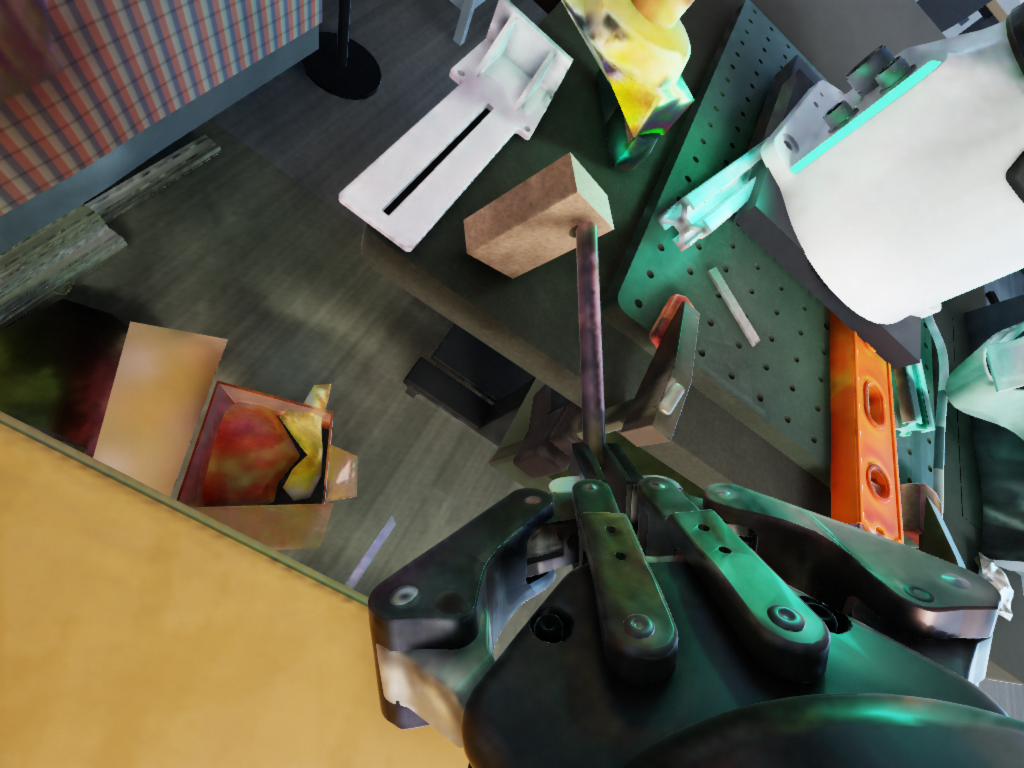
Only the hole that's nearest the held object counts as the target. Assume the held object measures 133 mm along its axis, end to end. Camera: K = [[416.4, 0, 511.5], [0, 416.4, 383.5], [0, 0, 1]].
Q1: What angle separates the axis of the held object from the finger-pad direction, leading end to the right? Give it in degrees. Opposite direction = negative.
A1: 1
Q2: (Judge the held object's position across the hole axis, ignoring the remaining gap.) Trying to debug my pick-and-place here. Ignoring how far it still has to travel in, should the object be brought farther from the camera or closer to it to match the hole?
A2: Farther
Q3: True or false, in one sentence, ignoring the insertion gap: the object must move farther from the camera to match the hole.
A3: True, it must move farther from the camera.
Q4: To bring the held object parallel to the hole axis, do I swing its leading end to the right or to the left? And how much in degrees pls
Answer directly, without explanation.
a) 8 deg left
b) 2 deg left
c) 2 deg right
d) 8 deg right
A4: a
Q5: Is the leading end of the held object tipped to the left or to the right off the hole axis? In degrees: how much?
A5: 8 deg right
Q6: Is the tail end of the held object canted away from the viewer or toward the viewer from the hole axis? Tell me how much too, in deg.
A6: 5 deg away
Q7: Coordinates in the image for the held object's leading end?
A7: (586,224)
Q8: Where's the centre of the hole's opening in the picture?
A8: (580,231)
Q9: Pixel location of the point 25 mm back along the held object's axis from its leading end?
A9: (588,279)
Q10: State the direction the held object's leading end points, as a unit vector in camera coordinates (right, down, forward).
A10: [-0.01, -0.99, 0.13]
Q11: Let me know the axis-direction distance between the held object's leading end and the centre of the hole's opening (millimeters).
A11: 3.3
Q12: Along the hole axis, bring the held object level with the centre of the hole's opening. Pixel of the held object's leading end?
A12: (585,218)
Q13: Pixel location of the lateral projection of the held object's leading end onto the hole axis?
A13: (581,237)
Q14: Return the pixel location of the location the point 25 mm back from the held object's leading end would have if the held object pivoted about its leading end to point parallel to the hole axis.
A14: (596,275)
